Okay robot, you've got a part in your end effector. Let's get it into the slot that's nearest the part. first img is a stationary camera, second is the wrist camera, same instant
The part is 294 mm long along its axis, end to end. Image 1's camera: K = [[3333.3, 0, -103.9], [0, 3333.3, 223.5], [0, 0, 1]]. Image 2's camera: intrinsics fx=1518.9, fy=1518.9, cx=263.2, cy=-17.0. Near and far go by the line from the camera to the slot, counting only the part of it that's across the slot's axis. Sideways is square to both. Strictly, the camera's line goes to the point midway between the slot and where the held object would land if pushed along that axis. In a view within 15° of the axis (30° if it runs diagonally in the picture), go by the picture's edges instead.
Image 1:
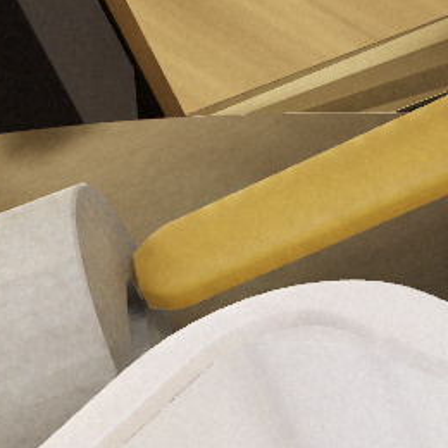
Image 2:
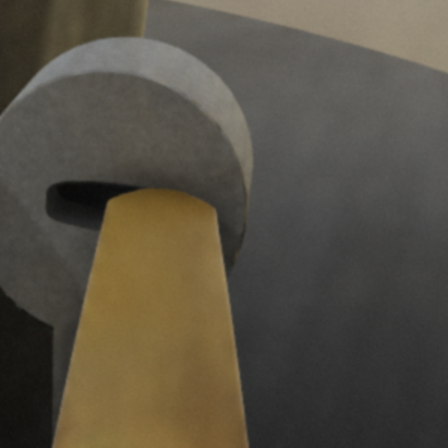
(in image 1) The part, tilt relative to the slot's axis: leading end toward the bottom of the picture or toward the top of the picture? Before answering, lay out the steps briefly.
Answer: Leading end at (141, 280)
30 mm back along its center line: (310, 211)
If it were straight, that would be at (311, 218)
The difference has a component of 7.2 px toward the top of the picture
At about 6.15 px/mm, that's 7.2 / 6.15 = 1.2 mm
Its tail end leans asin(1.2 / 30) = 2° that way, so its leading end points toward the bottom of the picture
Answer: Down

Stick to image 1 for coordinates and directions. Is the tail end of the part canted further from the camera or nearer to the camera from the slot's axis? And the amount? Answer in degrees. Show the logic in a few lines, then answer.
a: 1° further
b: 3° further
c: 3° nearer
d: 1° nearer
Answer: Leading end at (141, 280)
30 mm back along its center line: (310, 211)
If it were straight, that would be at (311, 218)
The difference has a component of 1.7 px further from the camera
At about 0.94 px/mm, that's 1.7 / 0.94 = 1.8 mm
Its tail end leans asin(1.8 / 30) = 3° that way, so its leading end points nearer to the camera
Answer: b

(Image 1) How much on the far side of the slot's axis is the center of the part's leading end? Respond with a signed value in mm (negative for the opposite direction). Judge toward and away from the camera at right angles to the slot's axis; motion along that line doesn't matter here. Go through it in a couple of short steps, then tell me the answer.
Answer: Image 1: leading end at (141, 280), slot at (138, 332)
Image 2: leading end at (161, 204), slot at (107, 207)
Let g be the gap along the axis, d the offset away from image 1's camera, and s the offset downward in image 1
s ≈ -7.7 mm
In image 1 it looks 3.3 mm out along the axis: 0.98 g + 0.21 d = 3.3
In image 2 it looks 8.9 mm across the axis (right is positive): 0.95 d - 0.31 s = 8.9
Solving: g = 1.9 mm, d = 6.9 mm
Answer: 6.9
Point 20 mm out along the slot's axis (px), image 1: (253, 290)
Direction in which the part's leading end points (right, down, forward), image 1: [-0.90, 0.38, 0.21]
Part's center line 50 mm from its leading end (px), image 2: (154, 301)
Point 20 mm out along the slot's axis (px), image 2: (92, 240)
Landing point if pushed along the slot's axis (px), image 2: (162, 201)
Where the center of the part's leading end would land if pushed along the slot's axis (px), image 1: (131, 284)

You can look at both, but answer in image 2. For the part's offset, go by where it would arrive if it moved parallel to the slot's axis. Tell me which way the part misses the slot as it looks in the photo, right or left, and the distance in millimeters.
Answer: Right, 9.2 millimeters

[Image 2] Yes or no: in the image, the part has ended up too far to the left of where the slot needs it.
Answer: No
